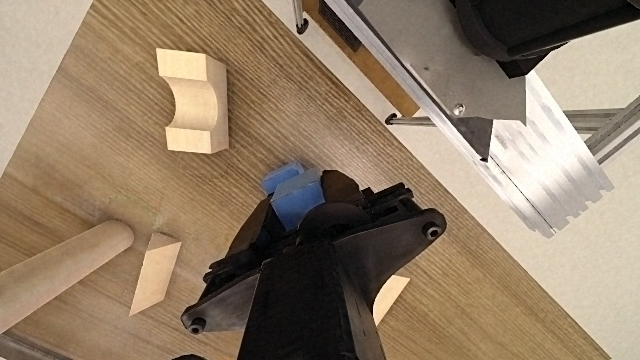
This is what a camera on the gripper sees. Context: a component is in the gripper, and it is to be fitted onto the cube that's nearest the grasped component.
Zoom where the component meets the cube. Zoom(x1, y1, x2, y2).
zoom(220, 120, 370, 270)
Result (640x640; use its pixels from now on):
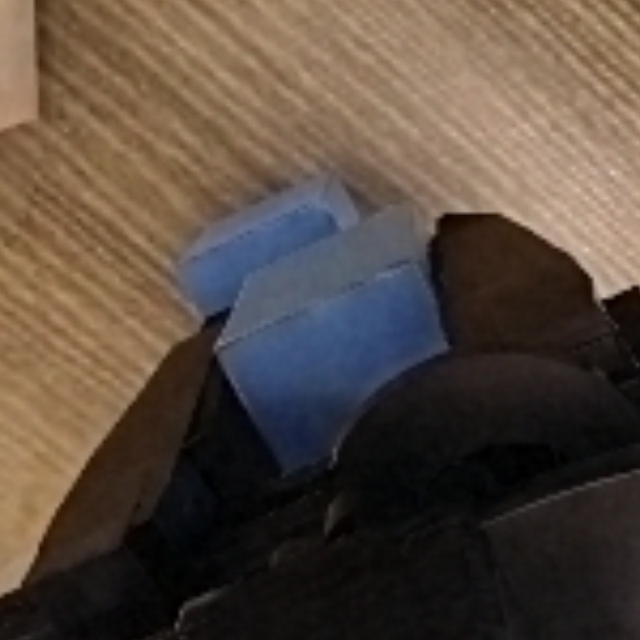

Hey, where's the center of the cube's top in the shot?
(289, 309)

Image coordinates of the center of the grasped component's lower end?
(367, 314)

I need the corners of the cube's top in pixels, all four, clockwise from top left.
(169, 268), (324, 194), (404, 348), (255, 415)

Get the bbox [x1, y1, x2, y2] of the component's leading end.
[242, 196, 487, 423]

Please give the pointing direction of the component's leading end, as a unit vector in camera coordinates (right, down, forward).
[-0.04, -0.31, 0.95]

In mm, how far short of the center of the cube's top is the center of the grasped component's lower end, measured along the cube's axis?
9.3 mm

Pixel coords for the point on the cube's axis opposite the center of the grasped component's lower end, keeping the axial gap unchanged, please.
(282, 328)

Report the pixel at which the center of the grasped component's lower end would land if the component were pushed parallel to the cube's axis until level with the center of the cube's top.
(369, 296)

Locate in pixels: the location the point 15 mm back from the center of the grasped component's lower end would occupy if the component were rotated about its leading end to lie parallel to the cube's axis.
(364, 350)

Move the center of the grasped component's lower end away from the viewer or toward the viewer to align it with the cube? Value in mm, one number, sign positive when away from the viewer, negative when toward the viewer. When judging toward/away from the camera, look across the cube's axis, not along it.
5.4

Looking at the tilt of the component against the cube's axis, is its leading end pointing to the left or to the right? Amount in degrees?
1° left

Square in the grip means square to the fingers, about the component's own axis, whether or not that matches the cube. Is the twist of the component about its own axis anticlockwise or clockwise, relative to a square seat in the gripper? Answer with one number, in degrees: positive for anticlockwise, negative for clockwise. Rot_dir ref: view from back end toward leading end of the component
0

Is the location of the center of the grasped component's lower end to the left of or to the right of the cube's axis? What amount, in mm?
12.9 mm right

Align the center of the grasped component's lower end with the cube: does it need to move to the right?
No

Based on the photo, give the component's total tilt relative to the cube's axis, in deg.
2
